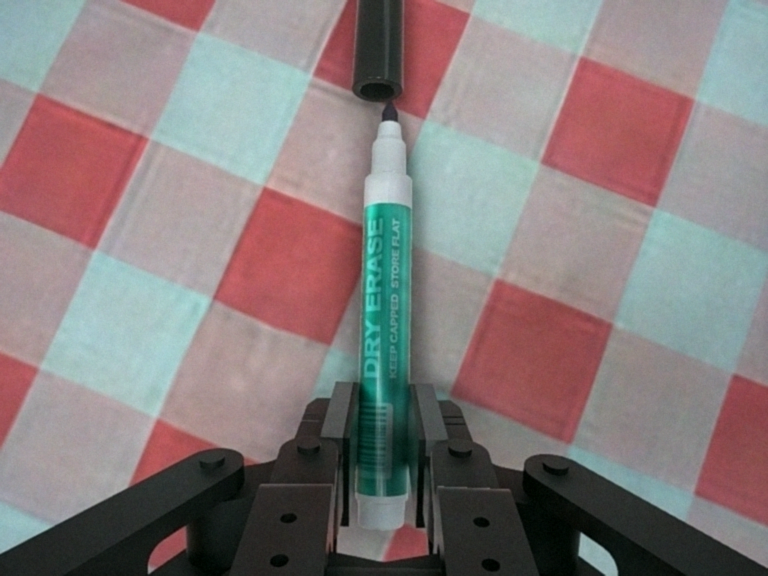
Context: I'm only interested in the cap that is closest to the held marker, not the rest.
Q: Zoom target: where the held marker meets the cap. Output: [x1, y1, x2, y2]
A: [340, 30, 490, 180]
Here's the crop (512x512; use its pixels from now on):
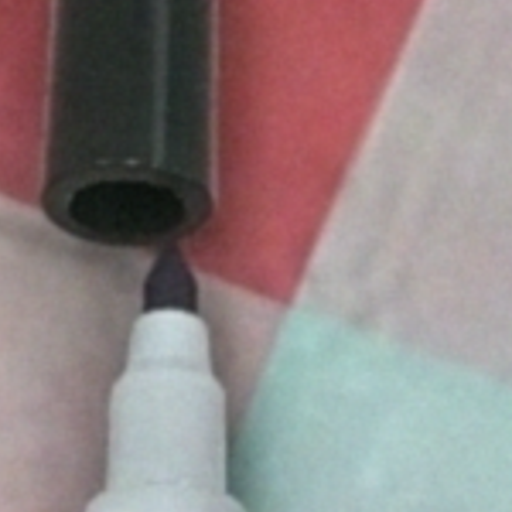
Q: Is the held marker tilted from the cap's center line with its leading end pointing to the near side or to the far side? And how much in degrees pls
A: far side, 3.8°
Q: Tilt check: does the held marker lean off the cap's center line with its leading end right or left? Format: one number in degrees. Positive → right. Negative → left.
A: -0.8
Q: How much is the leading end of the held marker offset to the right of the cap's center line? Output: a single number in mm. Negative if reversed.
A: +4.3
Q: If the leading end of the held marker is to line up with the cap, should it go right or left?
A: left
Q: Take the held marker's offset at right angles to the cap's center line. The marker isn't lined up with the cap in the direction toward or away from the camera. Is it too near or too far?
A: Too far
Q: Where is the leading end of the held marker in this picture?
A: (171, 245)
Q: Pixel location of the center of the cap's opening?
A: (126, 209)
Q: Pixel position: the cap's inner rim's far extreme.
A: (126, 236)
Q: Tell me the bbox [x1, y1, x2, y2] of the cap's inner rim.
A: [68, 180, 185, 236]
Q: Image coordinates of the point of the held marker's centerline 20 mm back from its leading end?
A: (166, 446)
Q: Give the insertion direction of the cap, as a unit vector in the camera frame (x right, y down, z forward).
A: [0.04, -0.99, 0.10]
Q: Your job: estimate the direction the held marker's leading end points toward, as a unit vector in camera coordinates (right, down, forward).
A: [0.02, -0.99, 0.17]
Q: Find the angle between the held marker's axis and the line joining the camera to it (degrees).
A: 60.7°
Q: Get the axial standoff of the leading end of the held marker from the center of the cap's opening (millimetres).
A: 2.6 mm
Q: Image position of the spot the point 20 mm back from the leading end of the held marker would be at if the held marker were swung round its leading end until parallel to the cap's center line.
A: (163, 451)
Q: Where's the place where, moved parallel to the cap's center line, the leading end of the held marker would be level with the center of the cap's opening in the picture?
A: (172, 219)
